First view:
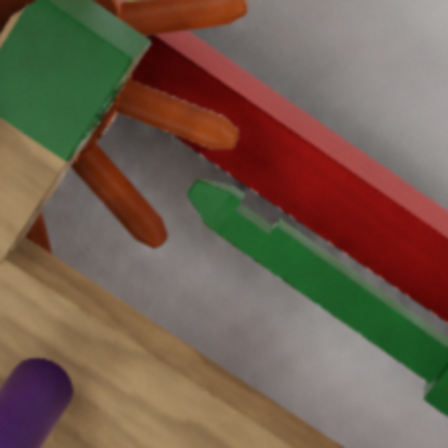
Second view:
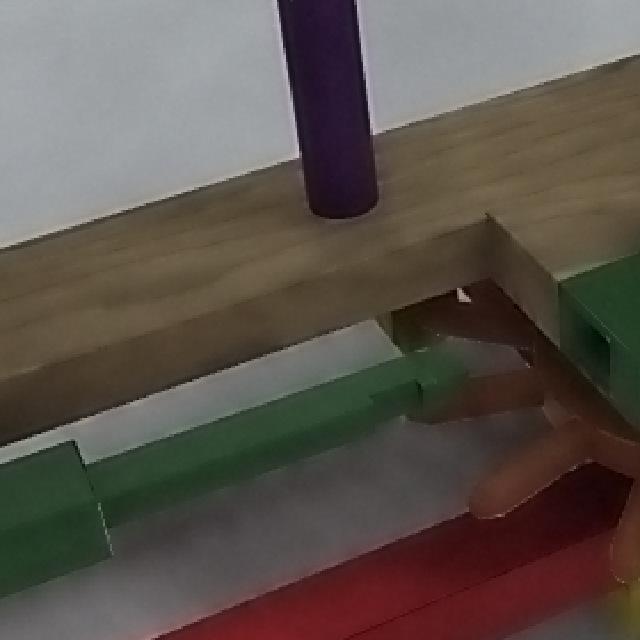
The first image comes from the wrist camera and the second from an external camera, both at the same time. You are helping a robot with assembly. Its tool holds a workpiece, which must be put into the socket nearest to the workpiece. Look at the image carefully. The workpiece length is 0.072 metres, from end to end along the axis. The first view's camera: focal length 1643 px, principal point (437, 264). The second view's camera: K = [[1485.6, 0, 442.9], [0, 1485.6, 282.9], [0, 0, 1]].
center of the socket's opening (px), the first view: (104, 108)
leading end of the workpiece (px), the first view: (191, 186)
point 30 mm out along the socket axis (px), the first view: (319, 251)
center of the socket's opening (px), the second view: (591, 349)
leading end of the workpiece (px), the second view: (465, 367)
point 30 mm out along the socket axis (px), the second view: (311, 459)
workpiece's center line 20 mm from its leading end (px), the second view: (268, 436)
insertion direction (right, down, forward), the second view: [0.89, -0.32, 0.31]
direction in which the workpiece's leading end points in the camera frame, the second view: [0.90, -0.30, 0.30]
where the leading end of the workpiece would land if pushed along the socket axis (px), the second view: (586, 321)
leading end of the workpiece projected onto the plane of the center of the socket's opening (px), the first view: (94, 121)

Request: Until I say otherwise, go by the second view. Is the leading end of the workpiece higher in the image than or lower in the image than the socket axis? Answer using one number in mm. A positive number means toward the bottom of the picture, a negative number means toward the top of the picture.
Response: -2.8

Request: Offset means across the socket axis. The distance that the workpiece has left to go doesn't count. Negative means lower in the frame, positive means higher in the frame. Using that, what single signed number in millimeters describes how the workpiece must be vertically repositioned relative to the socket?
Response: -2.8 mm

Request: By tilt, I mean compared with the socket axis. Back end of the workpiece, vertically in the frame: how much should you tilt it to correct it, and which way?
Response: 2°, down

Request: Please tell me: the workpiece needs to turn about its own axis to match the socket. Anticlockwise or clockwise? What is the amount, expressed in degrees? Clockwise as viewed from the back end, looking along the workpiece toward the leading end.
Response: 6° anticlockwise

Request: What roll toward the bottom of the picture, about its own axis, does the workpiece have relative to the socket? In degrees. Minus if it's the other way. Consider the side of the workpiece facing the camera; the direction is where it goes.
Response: +6

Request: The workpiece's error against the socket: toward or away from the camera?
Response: Toward

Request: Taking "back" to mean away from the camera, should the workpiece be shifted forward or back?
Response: back

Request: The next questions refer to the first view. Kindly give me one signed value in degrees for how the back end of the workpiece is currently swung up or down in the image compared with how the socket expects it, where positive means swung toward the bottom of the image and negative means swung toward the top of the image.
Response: +2°
